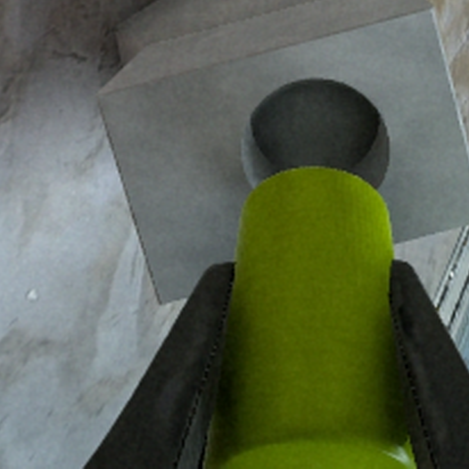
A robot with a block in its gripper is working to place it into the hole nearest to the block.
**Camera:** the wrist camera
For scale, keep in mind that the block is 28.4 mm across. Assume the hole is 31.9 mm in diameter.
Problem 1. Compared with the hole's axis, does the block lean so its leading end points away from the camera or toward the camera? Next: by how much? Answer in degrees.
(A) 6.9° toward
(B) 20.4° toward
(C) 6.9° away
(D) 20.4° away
B
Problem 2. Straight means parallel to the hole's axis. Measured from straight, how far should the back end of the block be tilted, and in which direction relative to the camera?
20.4°, toward the camera
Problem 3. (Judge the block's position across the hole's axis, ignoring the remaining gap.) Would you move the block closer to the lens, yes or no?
Yes
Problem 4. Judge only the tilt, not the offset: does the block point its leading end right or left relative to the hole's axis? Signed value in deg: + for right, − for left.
1.3
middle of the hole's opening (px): (315, 150)
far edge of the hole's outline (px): (317, 222)
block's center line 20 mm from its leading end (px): (313, 334)
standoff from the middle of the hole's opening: 11.1 mm
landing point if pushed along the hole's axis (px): (314, 183)
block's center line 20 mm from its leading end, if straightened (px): (316, 299)
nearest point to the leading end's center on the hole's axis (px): (316, 180)
